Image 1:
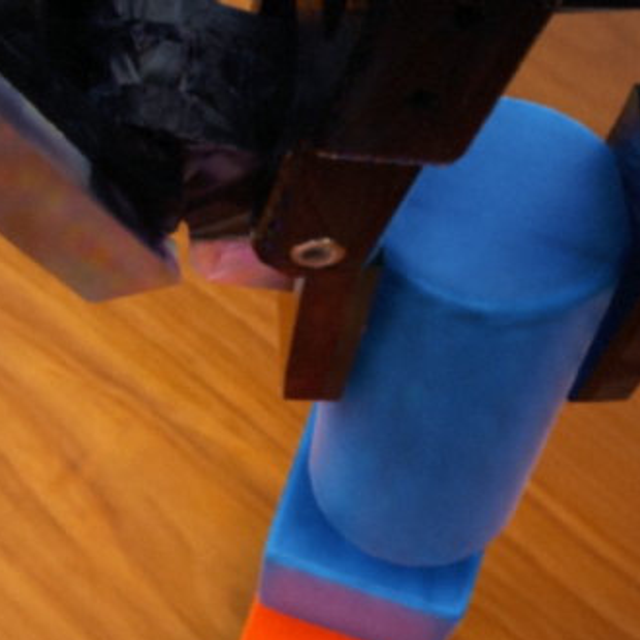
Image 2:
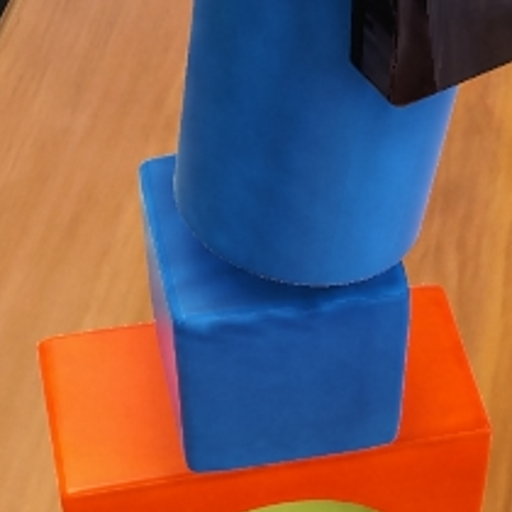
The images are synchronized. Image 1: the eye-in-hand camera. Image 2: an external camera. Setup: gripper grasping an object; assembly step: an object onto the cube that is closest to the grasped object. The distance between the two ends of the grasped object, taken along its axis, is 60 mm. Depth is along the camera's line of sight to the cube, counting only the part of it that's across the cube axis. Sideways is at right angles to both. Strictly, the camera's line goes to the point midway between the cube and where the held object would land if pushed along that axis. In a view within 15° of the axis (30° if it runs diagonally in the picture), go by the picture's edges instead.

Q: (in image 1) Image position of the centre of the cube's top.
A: (391, 494)

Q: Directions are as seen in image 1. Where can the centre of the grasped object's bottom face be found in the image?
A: (413, 471)

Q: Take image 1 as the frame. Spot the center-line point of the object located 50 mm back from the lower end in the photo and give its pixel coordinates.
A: (479, 260)

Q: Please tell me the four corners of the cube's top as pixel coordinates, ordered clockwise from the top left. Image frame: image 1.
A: (322, 375), (518, 436), (466, 623), (260, 554)

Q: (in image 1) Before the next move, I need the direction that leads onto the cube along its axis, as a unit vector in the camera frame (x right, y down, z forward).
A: [0.04, 0.38, 0.92]

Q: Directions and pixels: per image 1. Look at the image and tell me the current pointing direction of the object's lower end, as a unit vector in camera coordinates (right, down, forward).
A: [0.02, 0.52, 0.85]

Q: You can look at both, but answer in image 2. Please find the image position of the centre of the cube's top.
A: (271, 220)

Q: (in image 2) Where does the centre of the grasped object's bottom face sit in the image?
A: (298, 205)

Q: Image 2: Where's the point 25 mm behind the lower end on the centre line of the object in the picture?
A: (329, 24)

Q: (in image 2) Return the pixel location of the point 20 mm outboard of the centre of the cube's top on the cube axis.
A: (267, 88)

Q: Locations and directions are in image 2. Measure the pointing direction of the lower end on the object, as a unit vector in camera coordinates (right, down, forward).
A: [-0.19, 0.60, 0.78]

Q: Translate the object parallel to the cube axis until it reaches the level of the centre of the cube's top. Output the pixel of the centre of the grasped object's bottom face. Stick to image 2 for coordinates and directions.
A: (298, 227)

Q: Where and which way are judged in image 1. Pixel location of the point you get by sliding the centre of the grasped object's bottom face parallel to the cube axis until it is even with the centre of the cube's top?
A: (409, 479)

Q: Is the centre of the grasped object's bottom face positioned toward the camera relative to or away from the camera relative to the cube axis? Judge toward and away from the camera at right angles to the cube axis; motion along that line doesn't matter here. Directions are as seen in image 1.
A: Away

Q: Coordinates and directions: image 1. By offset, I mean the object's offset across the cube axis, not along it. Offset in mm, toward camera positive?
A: -3 mm

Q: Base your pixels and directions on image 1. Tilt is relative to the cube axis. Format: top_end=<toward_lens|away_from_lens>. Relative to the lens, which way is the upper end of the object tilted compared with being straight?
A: top_end=away_from_lens

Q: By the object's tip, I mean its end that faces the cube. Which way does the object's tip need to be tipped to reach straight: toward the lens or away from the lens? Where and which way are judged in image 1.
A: Away from the lens, by 9°.

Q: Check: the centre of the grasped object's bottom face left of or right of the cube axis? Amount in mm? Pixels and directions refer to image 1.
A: Right, 2 mm

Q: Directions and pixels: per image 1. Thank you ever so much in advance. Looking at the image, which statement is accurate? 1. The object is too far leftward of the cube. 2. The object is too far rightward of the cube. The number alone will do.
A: 2

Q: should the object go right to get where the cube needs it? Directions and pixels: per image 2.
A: no

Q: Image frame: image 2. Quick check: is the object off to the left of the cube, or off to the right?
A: It's off to the right.

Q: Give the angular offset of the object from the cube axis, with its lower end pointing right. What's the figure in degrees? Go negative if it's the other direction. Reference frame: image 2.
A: -8
